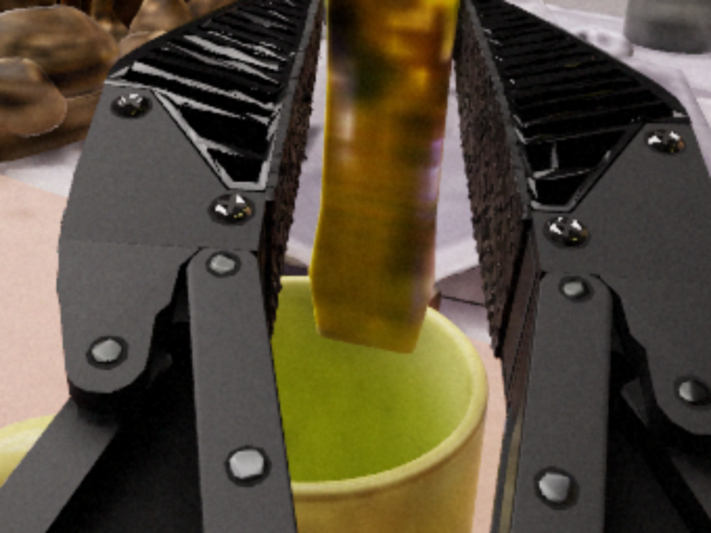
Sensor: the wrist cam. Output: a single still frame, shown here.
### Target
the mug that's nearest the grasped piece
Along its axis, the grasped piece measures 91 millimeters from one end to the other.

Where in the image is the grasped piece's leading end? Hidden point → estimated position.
(367, 335)
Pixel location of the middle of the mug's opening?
(305, 363)
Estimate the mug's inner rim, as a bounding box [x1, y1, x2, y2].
[133, 279, 474, 478]
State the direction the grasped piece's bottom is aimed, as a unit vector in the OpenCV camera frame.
[-0.04, 0.86, 0.51]
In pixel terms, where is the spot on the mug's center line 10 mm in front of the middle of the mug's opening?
(306, 322)
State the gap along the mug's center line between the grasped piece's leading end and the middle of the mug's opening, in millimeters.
2.8
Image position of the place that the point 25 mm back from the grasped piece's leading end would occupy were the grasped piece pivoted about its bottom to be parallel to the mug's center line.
(372, 234)
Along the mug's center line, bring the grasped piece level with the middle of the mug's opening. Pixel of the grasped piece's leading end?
(366, 346)
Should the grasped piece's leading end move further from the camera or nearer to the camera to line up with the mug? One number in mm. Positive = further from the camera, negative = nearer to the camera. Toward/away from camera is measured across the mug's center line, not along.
-7.5
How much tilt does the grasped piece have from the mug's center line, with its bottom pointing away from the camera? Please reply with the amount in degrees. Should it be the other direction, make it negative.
12
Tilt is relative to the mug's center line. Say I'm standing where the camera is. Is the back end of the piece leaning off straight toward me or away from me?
Toward
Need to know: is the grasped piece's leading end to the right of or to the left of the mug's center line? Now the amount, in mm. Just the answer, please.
13.3 mm right
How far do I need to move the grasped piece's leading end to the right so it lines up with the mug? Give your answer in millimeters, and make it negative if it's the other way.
-13.3
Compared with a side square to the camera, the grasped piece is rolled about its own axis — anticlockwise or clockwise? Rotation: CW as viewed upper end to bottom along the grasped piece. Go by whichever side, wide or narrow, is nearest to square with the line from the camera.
Clockwise
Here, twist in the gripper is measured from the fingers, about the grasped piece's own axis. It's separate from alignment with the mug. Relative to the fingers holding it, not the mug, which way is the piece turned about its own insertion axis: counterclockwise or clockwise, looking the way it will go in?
Clockwise
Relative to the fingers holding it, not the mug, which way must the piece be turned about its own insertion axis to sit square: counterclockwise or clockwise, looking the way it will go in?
Counterclockwise
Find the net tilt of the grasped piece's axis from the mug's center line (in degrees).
12
